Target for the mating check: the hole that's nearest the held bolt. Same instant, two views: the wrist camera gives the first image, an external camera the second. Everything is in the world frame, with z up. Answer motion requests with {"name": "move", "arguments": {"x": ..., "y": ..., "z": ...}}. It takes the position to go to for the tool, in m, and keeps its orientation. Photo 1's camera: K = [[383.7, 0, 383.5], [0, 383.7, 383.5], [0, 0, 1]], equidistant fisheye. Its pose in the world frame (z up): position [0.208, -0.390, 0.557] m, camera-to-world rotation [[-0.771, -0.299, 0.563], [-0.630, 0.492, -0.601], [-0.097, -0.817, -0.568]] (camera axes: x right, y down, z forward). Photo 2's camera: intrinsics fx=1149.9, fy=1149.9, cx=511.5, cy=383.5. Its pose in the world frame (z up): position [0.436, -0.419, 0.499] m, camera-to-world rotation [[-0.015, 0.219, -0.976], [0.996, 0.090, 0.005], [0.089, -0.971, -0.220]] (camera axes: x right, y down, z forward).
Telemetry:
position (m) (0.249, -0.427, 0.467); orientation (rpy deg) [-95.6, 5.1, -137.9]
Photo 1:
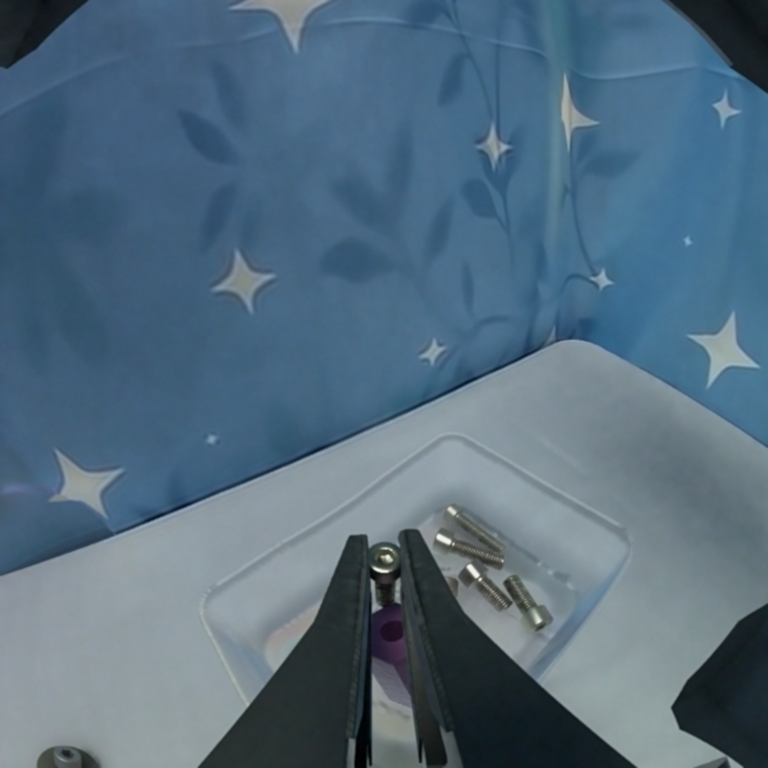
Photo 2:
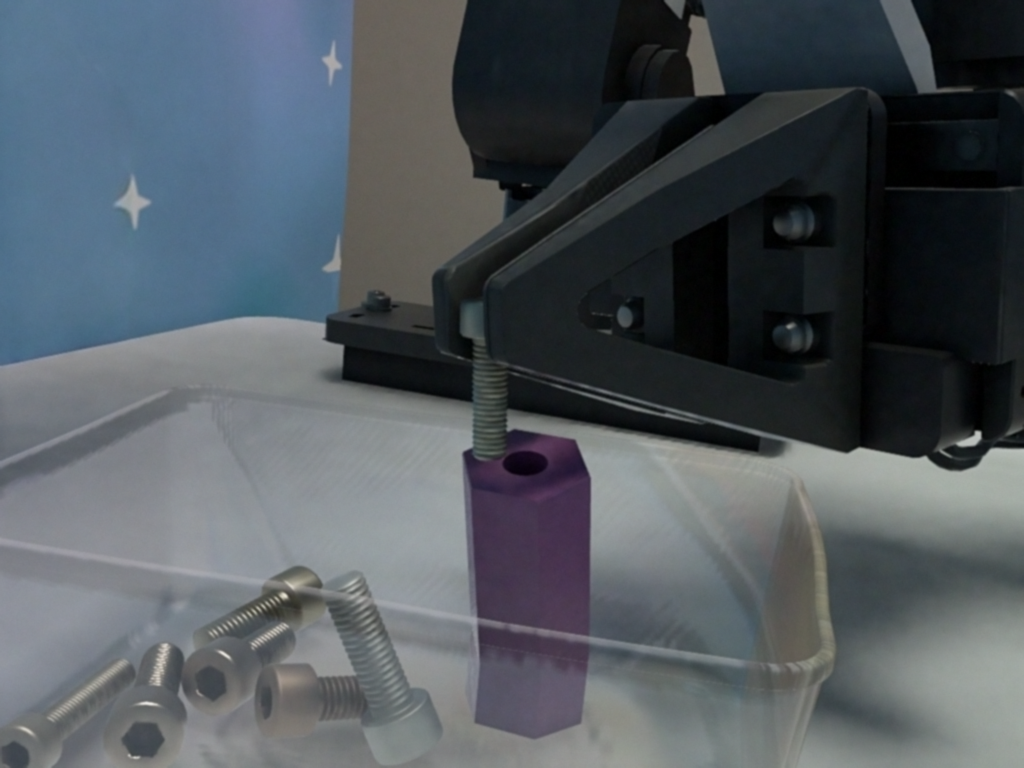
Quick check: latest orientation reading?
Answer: [-95.6, 5.1, -137.9]
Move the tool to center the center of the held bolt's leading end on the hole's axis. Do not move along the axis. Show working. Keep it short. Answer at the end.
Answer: Now at (0.249, -0.427, 0.467)
Move by (-0.006, 0.006, 0.002)
x: 0.249 - 0.006 = 0.243
y: -0.427 + 0.006 = -0.421
z: 0.467 + 0.002 = 0.469
=> {"name": "move", "arguments": {"x": 0.243, "y": -0.421, "z": 0.469}}
